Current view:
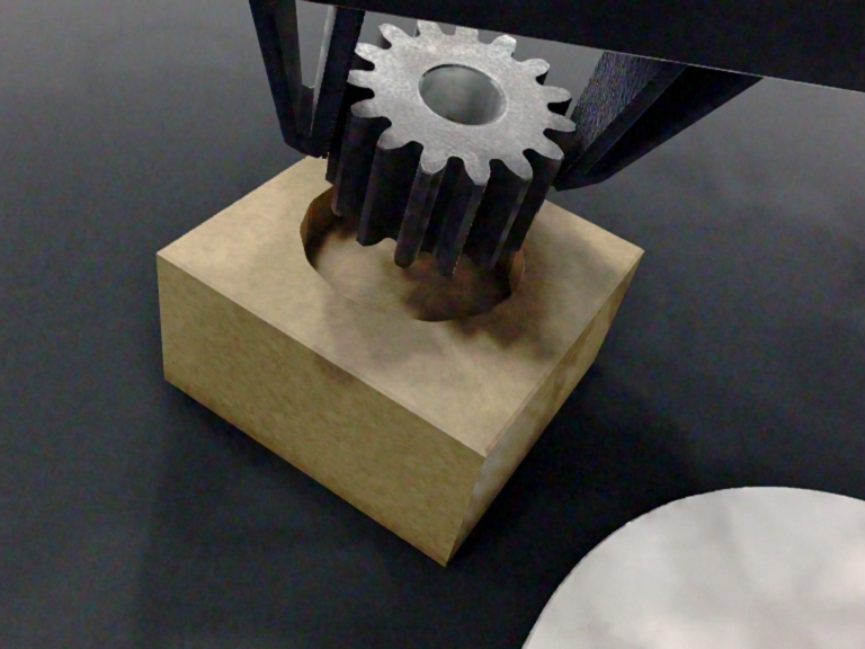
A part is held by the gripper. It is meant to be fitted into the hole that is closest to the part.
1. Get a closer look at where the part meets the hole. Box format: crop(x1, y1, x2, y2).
crop(170, 0, 630, 460)
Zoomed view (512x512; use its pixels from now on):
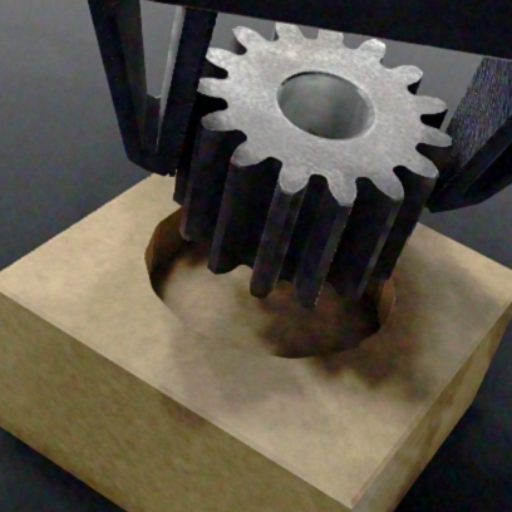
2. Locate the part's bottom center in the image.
[291, 213]
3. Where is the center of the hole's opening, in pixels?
[272, 267]
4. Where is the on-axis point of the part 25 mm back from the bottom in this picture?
[325, 104]
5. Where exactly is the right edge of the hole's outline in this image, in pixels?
[395, 294]
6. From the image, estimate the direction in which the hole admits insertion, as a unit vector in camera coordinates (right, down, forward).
[-0.17, 0.70, 0.70]
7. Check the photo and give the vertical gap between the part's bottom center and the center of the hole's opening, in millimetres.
6.2 mm
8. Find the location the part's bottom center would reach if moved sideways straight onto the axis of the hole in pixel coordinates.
[278, 240]
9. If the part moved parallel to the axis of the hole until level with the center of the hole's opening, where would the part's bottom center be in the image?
[285, 240]
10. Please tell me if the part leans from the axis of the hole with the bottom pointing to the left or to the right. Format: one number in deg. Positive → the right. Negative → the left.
-3
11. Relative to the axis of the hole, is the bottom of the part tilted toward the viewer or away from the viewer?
away
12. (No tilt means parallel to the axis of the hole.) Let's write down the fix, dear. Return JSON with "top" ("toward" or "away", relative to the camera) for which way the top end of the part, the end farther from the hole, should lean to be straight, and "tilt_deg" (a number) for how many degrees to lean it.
{"top": "away", "tilt_deg": 10}
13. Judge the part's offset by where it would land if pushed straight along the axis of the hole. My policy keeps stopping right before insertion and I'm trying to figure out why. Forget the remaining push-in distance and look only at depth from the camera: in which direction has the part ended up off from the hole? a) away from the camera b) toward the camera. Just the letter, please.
a
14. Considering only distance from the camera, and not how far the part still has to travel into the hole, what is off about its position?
It is too far from the camera
